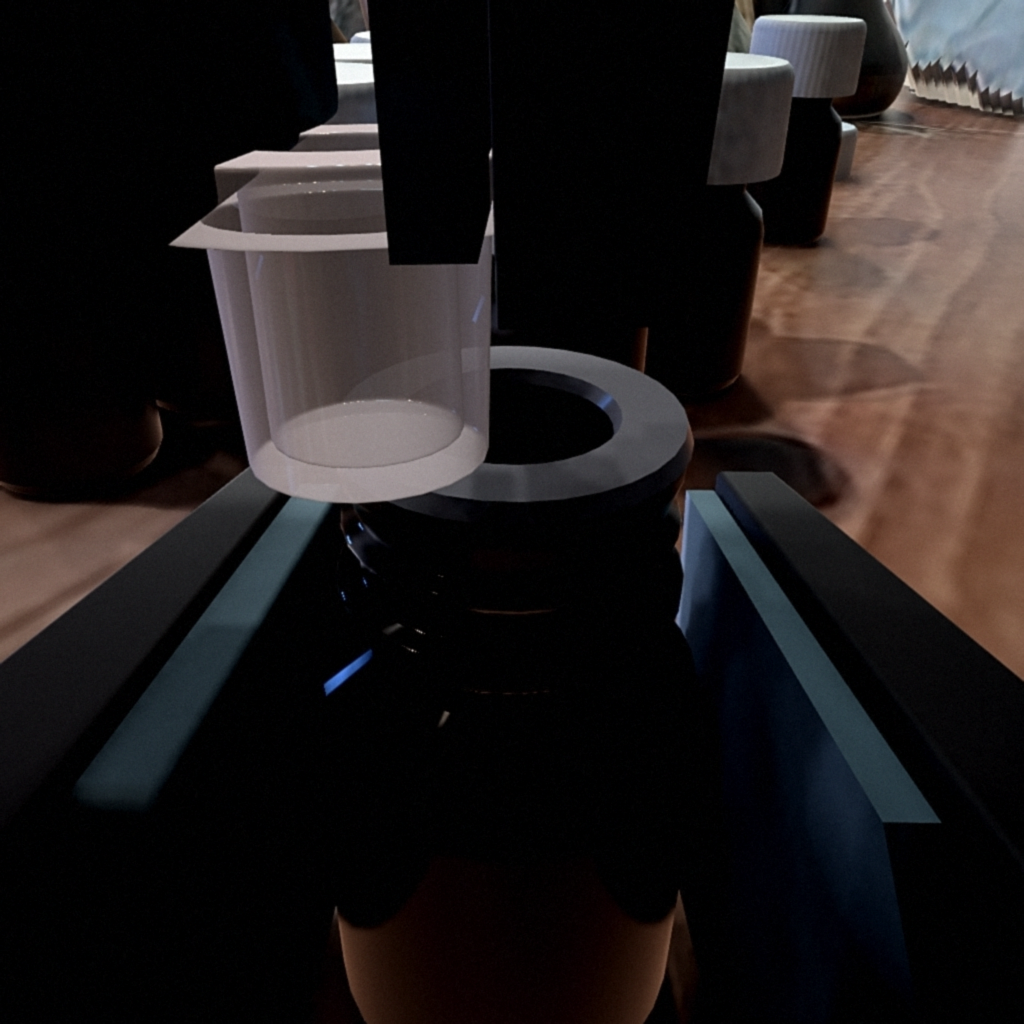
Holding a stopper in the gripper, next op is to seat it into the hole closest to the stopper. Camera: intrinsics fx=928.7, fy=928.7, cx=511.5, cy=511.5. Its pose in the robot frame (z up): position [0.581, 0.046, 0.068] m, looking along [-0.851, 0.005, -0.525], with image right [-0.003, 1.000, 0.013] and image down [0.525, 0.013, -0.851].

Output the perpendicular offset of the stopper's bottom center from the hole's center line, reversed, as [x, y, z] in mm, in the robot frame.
[-9.6, 6.0, 0.0]
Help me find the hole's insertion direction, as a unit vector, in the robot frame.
[0.00, 0.00, -1.00]
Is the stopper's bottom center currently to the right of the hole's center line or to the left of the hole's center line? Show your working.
Bottom at [371, 453], hole at [512, 412]
Gap along the axis ≈ 2.6 mm
Pushed straight in, it lands at [375, 505]
Its miss has a component of 138.4 px to the left
Scale that way ≈ 20.7 px/mm
Offset = 138.4 / 20.7 = 6.7 mm
Answer: Left
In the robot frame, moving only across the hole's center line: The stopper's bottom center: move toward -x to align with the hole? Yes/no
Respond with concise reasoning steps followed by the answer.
Move to the right ≈ 6.7 mm, along [-0.07, 1.00, 0.00]
Move further from the camera ≈ 9.2 mm, along [-1.00, -0.07, 0.00]
x: 6.7 × -0.07 + 9.2 × -1.0 = -9.7 mm
Answer: Yes
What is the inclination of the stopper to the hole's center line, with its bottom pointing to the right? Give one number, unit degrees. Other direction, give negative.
1
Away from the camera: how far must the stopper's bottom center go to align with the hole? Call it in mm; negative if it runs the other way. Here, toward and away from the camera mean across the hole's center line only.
9.2
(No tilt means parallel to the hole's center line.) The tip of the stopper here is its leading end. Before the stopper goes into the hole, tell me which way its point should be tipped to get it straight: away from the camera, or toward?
Away
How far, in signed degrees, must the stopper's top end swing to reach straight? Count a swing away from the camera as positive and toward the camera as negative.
-5°
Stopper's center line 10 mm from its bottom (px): [349, 208]
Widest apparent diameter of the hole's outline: 208 px
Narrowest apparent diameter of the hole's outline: 91 px
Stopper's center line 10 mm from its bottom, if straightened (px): [353, 213]
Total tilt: 5 degrees
